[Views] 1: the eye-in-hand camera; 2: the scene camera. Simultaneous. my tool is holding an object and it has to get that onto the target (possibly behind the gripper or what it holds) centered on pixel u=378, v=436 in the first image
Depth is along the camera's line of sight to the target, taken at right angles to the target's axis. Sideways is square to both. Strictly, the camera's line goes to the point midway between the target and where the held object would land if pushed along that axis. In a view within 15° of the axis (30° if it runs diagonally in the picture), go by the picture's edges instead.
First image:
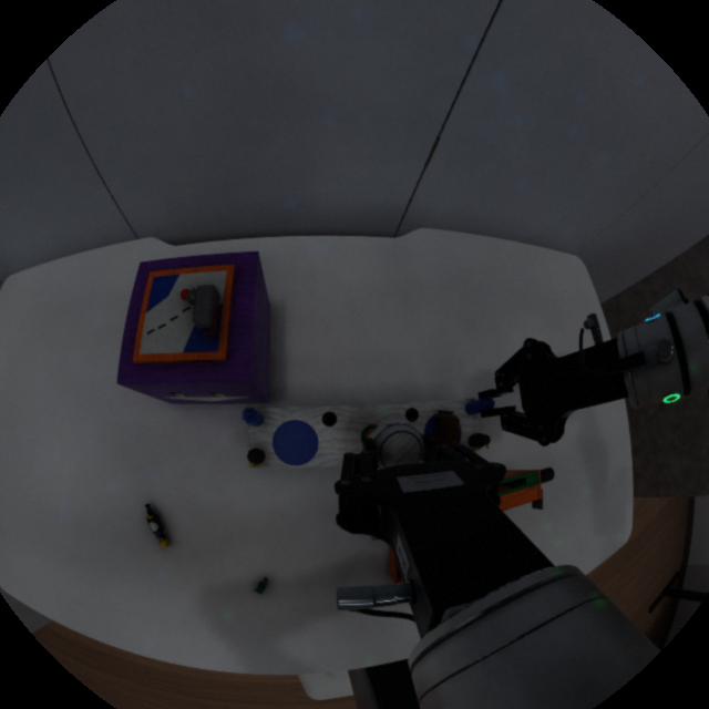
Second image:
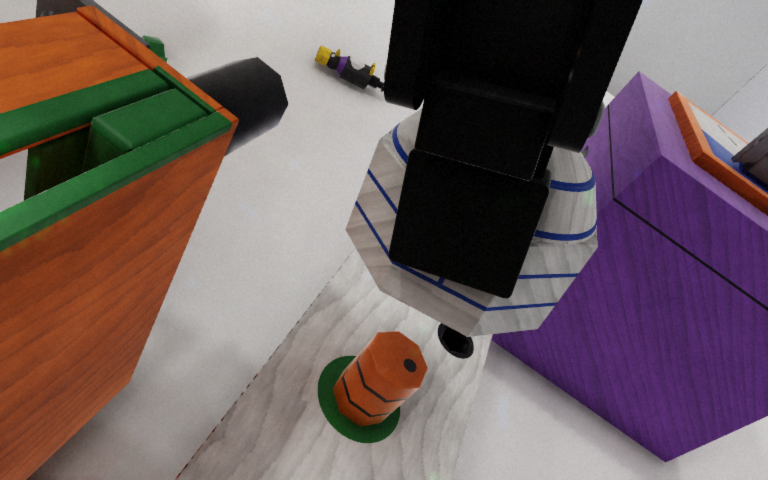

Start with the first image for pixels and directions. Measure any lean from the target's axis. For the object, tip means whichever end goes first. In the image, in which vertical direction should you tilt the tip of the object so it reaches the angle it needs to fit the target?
Down
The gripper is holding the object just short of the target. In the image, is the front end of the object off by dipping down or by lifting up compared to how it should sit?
up
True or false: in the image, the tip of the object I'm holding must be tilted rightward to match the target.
False
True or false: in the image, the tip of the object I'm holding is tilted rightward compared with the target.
True
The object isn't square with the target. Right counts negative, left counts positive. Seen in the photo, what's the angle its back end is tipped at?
4°
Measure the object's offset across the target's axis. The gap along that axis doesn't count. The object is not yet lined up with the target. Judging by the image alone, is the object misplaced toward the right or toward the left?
Toward the right
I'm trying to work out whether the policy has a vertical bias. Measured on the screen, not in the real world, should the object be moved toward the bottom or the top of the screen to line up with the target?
Top
